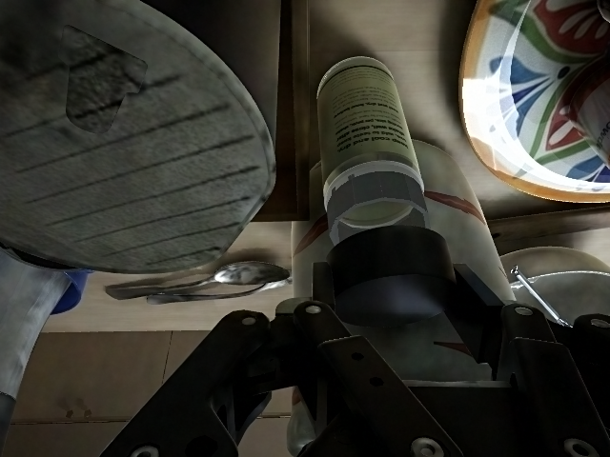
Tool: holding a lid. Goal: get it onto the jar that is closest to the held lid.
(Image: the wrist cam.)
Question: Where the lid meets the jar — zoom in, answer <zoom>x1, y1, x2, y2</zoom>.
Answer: <zoom>260, 160, 460, 360</zoom>
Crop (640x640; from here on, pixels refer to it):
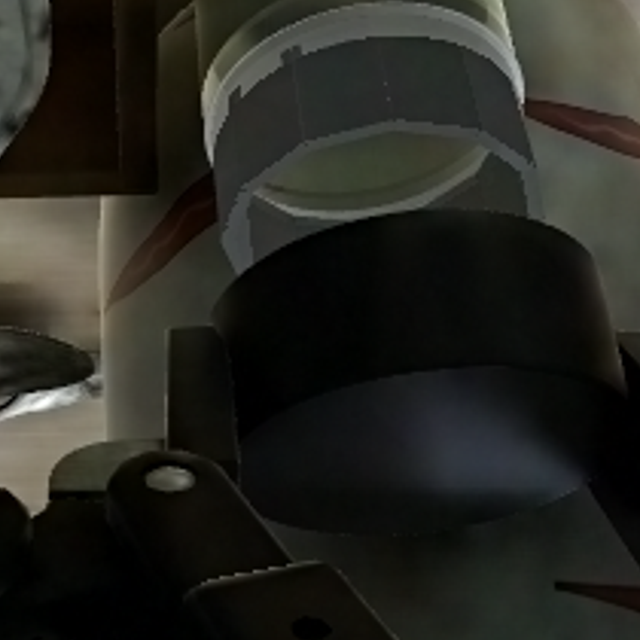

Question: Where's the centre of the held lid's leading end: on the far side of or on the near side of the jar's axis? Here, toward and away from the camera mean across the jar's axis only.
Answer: Near side

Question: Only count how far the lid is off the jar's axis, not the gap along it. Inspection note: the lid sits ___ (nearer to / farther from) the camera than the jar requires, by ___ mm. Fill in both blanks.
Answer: Nearer to, 2.5 mm

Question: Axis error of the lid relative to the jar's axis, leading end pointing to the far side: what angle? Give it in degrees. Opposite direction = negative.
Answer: -4

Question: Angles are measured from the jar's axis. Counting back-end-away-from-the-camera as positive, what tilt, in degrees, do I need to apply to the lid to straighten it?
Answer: -4 degrees

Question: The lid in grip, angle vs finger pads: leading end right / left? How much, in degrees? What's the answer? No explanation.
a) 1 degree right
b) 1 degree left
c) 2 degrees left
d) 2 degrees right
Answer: c
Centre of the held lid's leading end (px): (399, 318)
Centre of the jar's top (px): (383, 231)
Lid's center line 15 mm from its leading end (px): (417, 425)
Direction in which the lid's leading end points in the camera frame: [-0.03, -0.82, 0.57]
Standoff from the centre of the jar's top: 16.1 mm
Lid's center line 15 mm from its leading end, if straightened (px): (417, 420)
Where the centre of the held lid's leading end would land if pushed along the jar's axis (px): (382, 219)
